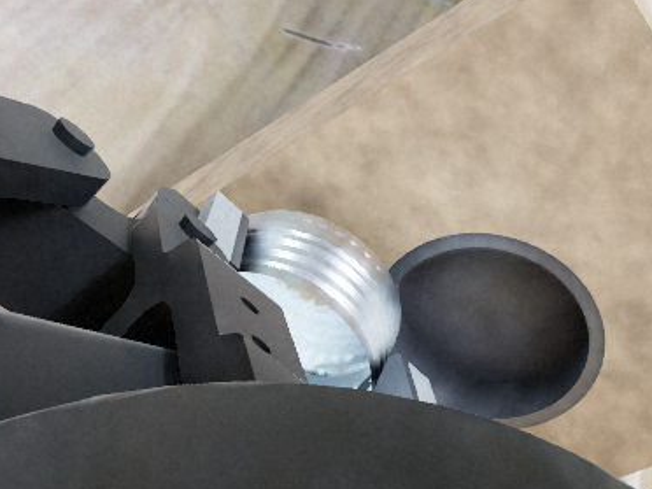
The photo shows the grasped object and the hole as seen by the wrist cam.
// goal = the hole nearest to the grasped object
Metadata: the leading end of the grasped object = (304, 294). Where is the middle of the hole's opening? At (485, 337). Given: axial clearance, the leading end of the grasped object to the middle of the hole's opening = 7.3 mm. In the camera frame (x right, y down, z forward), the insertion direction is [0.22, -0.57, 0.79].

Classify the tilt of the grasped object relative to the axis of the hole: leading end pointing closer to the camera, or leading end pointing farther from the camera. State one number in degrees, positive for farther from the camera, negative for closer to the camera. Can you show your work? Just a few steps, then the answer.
Leading end at (304, 294)
10 mm back along its center line: (284, 330)
If it were straight, that would be at (286, 326)
The difference has a component of 4.0 px farther from the camera
At about 4.72 px/mm, that's 4.0 / 4.72 = 0.8 mm
Its tail end leans asin(0.8 / 10) = 5° that way, so its leading end points closer to the camera
=> -5

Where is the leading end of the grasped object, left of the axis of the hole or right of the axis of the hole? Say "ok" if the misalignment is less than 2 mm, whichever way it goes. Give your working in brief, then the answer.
Leading end at (304, 294), hole at (485, 337)
Gap along the axis ≈ 7.3 mm
Pushed straight in, it lands at (316, 272)
Its miss has a component of 181.0 px left
Scale that way ≈ 5.65 px/mm
Offset = 181.0 / 5.65 = 32.0 mm
=> Left
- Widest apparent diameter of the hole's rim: 206 px
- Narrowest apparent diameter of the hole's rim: 167 px
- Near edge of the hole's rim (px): (524, 257)
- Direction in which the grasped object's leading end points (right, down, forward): [0.26, -0.63, 0.73]
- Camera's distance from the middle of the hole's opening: 20.5 cm
